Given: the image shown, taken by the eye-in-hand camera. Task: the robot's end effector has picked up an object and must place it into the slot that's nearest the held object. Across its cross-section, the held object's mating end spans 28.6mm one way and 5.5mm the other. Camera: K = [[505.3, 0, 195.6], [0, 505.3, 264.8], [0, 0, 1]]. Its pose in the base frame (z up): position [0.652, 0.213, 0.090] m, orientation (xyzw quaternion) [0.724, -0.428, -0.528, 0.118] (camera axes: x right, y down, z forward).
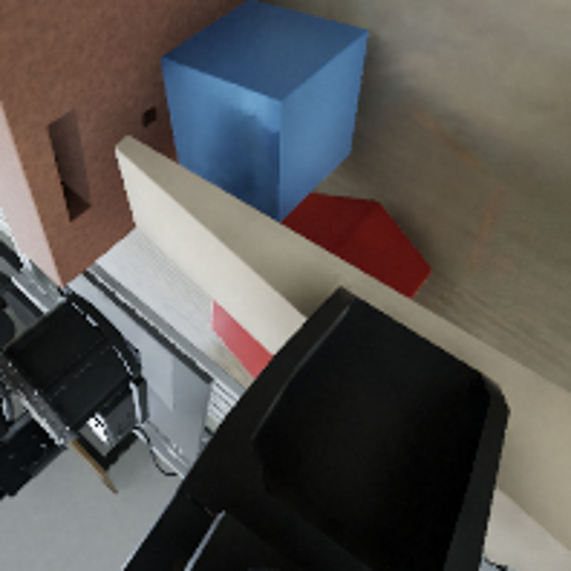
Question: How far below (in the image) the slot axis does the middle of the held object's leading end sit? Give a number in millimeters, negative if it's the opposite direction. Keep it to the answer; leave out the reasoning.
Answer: -5.3
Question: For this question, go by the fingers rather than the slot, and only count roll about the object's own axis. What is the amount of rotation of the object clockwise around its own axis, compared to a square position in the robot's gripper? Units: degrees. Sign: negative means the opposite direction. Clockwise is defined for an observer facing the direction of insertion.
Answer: -8
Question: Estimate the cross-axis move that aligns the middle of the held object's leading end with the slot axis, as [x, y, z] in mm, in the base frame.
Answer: [-0.9, 0.0, 5.5]
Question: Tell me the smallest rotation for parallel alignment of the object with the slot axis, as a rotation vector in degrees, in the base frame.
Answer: [-1, 0, 0]
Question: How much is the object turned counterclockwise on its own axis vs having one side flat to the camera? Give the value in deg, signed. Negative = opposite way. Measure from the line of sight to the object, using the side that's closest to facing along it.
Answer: -20
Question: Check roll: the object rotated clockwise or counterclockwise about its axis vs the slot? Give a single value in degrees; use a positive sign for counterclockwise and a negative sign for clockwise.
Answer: 8
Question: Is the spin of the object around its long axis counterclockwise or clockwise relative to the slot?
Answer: Counterclockwise
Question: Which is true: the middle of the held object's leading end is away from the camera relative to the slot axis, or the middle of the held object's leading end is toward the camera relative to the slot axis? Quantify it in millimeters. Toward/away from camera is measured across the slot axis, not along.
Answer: Away, 1.6 mm
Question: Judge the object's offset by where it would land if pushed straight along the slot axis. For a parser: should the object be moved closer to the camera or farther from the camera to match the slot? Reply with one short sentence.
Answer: It should be moved closer to the camera.
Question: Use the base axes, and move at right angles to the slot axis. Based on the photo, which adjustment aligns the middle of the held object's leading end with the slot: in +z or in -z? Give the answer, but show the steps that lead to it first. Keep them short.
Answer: Move down in the image ≈ 5.3 mm, along [-0.45, 0.00, 0.89]
Move away from the camera ≈ -1.6 mm, along [-0.89, 0.00, -0.45]
z: 5.3 × 0.89 + -1.6 × -0.45 = 5.4 mm
Answer: +z
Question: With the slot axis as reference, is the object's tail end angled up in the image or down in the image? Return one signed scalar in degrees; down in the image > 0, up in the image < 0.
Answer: -1
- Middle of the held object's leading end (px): (131, 185)
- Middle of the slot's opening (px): (72, 171)
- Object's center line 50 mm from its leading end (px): (343, 347)
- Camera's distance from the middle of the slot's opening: 10.6 cm
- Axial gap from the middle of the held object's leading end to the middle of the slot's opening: 11.3 mm
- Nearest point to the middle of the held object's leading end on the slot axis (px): (111, 203)
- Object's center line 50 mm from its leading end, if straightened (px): (340, 350)
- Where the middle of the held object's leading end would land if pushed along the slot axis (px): (92, 153)
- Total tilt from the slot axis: 1 degree
